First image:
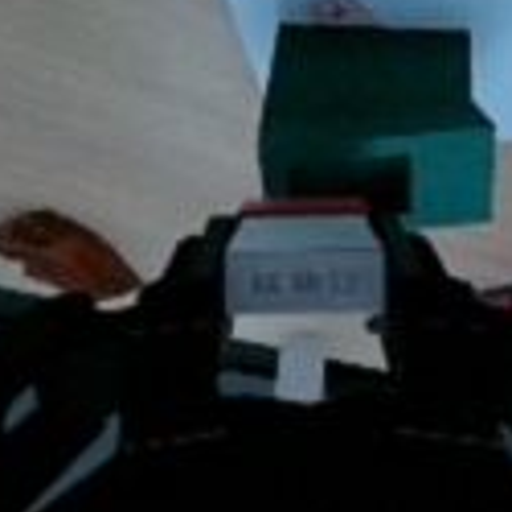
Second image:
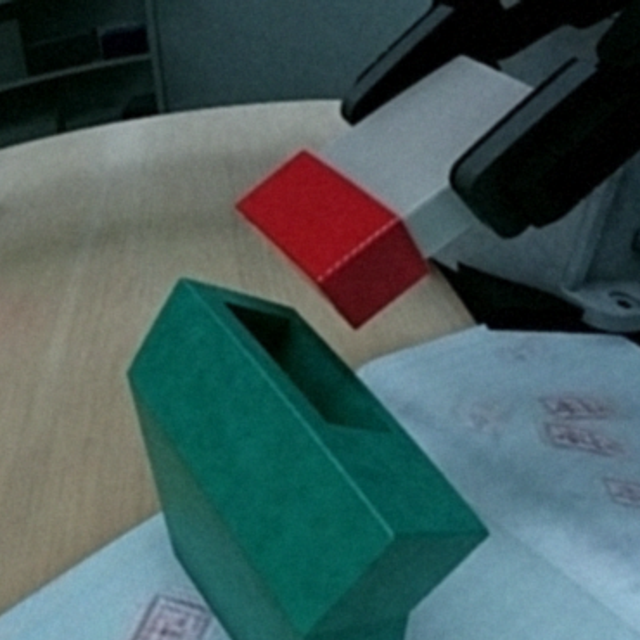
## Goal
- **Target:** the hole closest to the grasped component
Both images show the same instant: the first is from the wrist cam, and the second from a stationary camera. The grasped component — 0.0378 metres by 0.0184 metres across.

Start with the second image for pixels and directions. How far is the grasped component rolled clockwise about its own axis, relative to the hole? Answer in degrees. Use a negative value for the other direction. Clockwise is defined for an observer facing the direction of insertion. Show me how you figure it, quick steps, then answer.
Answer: Across its leading end, its midline runs from (270, 240) to (311, 287)
Matched to the hole, that would run from (272, 242) to (310, 285)
So it's rolled about 5° clockwise
=> 5
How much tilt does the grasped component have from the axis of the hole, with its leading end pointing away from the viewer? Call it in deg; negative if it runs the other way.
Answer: -15
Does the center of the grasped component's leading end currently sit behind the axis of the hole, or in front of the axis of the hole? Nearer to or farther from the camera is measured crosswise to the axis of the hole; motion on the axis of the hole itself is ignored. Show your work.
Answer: The second image: leading end at (292, 264), hole at (307, 364)
The first image: leading end at (303, 228), hole at (349, 190)
Let g be the gap along the axis, d the offset away from the second image's camera, and s the offset to the right in the second image
s ≈ -15.0 mm
In the second image it looks 16.2 mm out along the axis: 0.95 g + 0.31 d + 0.02 s = 16.2
In the first image it looks 8.8 mm out along the axis: 0.47 g - 0.73 d - 0.5 s = 8.8
Solving: g = 14.8 mm, d = 7.8 mm
=> behind
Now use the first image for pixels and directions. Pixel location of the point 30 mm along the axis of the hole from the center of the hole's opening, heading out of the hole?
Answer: (359, 237)
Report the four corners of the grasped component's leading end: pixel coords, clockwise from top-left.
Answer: (244, 199), (362, 198), (363, 255), (244, 257)
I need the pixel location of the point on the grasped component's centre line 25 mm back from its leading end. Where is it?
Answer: (303, 244)
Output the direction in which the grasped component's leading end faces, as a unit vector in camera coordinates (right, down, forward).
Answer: [-0.01, -0.03, 1.00]
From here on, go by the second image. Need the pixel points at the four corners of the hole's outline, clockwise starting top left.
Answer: (221, 300), (291, 319), (394, 434), (327, 423)
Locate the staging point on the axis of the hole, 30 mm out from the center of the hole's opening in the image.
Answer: (392, 253)
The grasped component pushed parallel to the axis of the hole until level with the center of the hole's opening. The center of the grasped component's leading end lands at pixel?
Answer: (255, 318)
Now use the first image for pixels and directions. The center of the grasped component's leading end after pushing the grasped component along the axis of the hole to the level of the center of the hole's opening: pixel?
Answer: (302, 205)
